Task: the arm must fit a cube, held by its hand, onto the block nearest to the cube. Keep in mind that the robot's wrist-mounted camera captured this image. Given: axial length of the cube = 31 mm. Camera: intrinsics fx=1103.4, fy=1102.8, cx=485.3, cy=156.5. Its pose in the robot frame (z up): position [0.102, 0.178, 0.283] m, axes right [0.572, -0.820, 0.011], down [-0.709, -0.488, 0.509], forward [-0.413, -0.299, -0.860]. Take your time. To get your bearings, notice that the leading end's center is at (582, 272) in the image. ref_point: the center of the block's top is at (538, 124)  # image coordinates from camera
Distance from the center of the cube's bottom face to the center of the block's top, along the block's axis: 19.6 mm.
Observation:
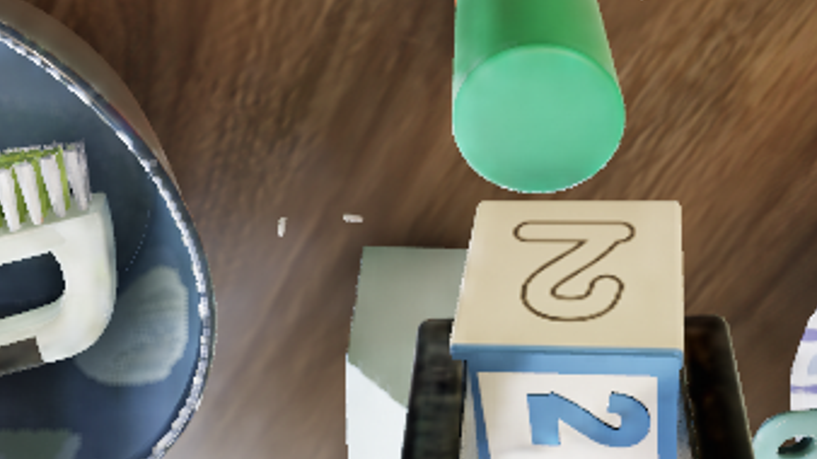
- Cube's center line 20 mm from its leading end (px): (575, 367)
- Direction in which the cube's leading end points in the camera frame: [0.12, -0.61, 0.78]
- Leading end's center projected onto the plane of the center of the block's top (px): (572, 204)
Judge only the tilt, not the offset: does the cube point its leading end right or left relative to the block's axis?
Right
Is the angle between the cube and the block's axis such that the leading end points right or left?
Right
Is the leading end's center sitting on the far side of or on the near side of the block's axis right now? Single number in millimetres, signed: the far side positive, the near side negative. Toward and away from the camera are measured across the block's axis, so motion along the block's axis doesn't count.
+17
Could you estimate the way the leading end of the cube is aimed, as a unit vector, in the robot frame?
[0.18, -0.04, -0.98]
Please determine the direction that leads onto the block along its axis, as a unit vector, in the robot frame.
[0.00, 0.00, -1.00]
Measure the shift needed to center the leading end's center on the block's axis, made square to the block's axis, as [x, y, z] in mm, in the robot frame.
[9.6, 14.4, 0.0]
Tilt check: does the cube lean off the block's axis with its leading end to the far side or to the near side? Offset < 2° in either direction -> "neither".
Near side
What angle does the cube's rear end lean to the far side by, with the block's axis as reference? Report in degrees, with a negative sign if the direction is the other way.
+6
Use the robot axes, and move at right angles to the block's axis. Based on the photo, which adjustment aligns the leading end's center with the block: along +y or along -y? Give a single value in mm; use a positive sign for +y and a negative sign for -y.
+14
